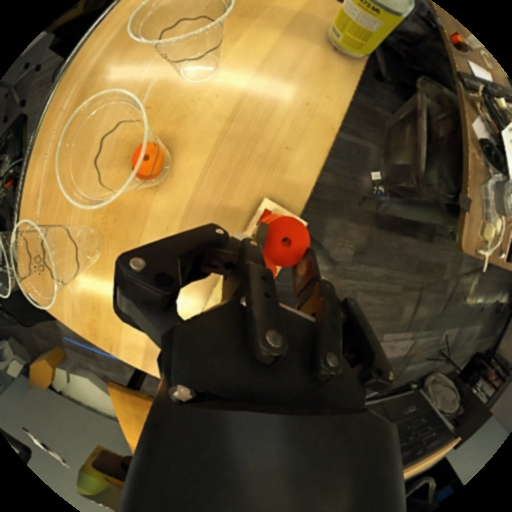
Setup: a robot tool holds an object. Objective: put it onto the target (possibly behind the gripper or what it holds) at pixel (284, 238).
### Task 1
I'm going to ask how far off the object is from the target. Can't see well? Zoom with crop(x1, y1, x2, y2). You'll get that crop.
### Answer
crop(240, 190, 340, 290)
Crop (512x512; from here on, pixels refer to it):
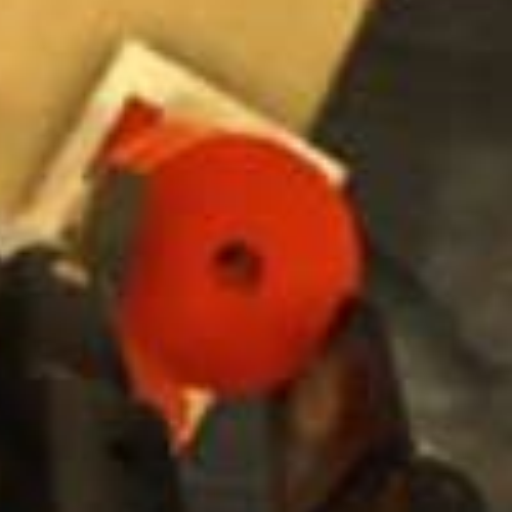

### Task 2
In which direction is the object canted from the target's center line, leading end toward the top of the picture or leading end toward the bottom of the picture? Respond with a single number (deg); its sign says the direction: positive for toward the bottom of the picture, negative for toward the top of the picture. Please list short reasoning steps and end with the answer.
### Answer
Leading end at (220, 258)
10 mm back along its center line: (235, 265)
If it were straight, that would be at (231, 271)
The difference has a component of 5.2 px toward the top of the picture
At about 7.06 px/mm, that's 5.2 / 7.06 = 0.7 mm
Its rear end leans asin(0.7 / 10) = 4° that way, so its leading end points toward the bottom of the picture
Answer: +4

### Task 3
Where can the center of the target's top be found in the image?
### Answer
(225, 249)

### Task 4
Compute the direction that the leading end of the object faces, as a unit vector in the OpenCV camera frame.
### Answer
[-0.09, -0.17, 0.98]

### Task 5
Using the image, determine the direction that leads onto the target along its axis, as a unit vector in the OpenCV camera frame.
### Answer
[-0.04, -0.25, 0.97]

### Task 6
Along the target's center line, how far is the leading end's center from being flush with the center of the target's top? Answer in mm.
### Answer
Hard to tell from nearly end-on: about 12 to 31 mm. A side view would help.
